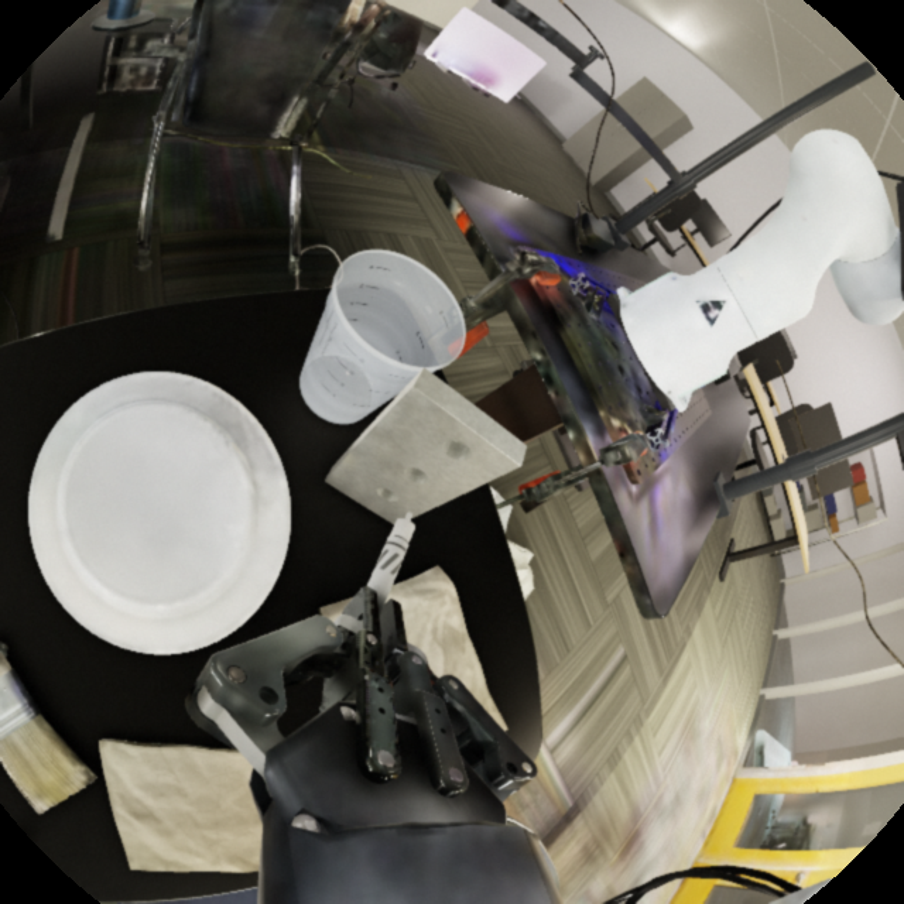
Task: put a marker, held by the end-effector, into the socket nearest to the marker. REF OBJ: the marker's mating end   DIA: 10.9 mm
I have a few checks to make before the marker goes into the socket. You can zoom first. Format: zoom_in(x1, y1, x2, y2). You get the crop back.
zoom_in(360, 450, 510, 600)
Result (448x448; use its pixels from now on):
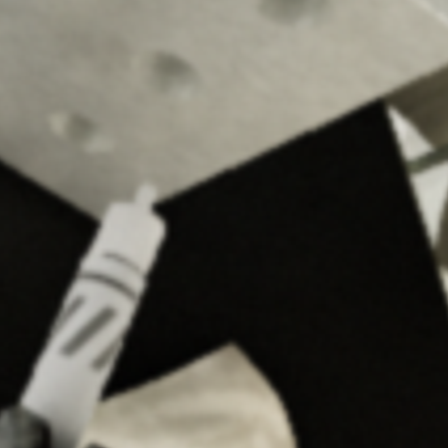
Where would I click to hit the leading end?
(151, 185)
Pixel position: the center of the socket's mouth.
(168, 75)
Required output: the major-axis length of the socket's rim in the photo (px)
81 px
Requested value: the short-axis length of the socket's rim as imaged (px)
40 px
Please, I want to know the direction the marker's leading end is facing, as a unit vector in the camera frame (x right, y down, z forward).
[0.31, -0.76, 0.57]
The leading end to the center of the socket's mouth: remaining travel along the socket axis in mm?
23 mm
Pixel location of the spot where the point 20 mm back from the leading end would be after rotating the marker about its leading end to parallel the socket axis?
(111, 278)
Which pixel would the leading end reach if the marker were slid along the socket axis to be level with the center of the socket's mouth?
(195, 86)
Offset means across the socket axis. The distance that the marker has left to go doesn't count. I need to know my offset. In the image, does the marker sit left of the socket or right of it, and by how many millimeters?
Right of it, 6 mm
